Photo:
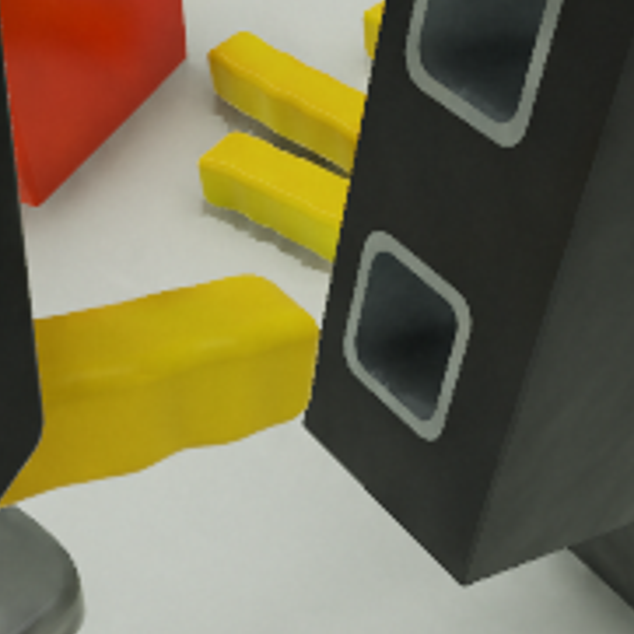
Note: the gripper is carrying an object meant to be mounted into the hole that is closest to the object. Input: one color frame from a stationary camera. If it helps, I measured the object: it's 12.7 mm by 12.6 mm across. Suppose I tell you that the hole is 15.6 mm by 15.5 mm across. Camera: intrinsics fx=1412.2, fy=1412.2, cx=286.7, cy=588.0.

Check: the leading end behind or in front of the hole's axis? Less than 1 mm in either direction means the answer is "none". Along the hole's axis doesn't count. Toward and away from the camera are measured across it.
in front
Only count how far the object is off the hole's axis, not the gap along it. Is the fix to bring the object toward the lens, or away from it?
Away from the lens, 8.9 mm.
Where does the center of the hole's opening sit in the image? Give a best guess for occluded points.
[403, 336]
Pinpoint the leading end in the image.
[293, 342]
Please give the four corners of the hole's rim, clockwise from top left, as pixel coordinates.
[375, 240], [462, 312], [430, 430], [350, 356]
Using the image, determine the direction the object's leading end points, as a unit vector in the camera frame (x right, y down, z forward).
[0.82, -0.29, 0.49]
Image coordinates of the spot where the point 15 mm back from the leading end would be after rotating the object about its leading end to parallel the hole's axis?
[163, 375]
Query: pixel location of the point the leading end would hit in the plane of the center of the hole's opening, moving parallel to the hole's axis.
[447, 304]
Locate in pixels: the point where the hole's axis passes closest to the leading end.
[254, 374]
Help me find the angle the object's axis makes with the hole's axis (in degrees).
0
